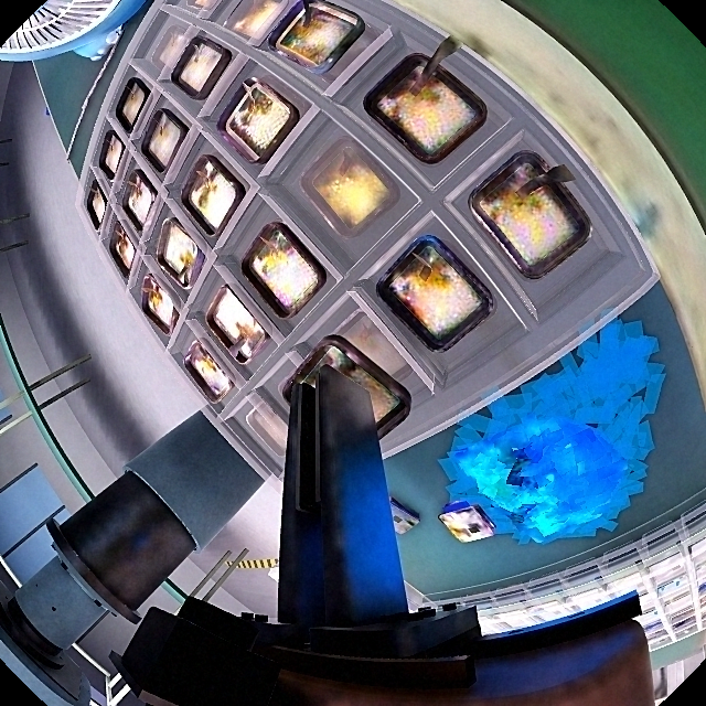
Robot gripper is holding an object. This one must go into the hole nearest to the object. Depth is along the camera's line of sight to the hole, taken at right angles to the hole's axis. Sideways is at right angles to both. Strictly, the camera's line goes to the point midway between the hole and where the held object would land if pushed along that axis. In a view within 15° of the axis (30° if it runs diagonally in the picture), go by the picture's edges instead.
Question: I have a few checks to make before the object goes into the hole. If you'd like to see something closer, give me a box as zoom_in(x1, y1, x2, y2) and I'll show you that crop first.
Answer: zoom_in(250, 260, 560, 570)
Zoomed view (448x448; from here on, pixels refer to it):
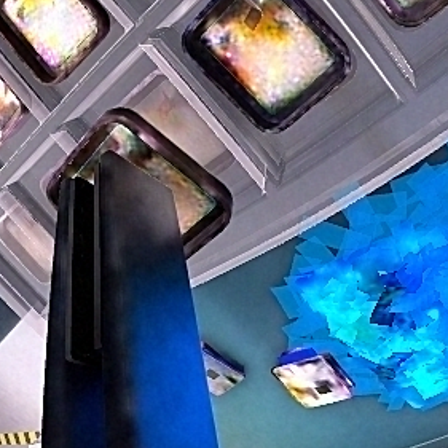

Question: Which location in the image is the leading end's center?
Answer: (141, 189)

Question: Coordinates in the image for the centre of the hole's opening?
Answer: (154, 158)

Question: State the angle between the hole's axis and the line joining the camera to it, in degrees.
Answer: 36 degrees

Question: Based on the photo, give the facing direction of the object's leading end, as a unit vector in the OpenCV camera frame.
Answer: [0.24, -0.42, 0.87]

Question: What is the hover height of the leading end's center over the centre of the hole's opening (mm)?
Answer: 27.4 mm

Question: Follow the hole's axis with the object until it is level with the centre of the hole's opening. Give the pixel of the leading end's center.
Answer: (174, 150)

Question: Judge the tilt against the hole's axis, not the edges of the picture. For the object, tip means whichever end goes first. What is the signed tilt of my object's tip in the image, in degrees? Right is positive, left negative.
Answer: -8°

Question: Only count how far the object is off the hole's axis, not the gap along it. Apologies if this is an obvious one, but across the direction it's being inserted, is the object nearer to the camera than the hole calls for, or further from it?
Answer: nearer

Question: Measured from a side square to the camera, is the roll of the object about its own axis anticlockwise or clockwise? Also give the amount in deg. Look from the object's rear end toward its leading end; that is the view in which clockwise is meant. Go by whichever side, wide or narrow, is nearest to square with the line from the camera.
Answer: Clockwise, 16 degrees

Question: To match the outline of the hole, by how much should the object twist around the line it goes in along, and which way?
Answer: Clockwise, 7°.

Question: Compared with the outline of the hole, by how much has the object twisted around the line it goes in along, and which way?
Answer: Anticlockwise, 7°.
